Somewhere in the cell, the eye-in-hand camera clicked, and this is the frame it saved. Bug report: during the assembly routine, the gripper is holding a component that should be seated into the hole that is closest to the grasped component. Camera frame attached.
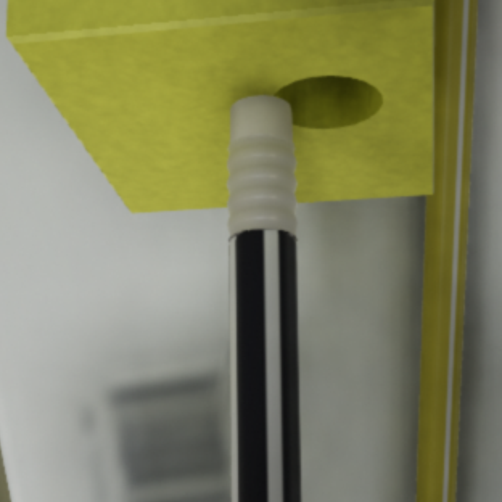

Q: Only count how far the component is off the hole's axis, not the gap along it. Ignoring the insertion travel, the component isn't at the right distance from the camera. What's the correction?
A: Move it farther from the camera.

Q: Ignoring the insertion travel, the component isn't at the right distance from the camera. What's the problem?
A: It's too close to the camera.

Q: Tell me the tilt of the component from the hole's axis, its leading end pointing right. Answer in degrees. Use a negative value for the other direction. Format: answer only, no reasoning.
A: -0.9
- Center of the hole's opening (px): [326, 103]
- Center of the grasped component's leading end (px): [260, 104]
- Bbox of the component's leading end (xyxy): [229, 89, 291, 118]
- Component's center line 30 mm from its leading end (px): [264, 378]
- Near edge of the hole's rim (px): [328, 75]
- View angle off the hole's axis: 63.2 deg
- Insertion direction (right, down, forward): [0.00, -0.99, 0.16]
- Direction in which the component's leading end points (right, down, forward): [-0.01, -0.99, 0.15]

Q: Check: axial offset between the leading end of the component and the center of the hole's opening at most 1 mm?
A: Yes
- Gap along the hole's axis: 0.3 mm
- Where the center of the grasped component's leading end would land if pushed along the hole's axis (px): [260, 101]
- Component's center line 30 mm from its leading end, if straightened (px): [260, 377]
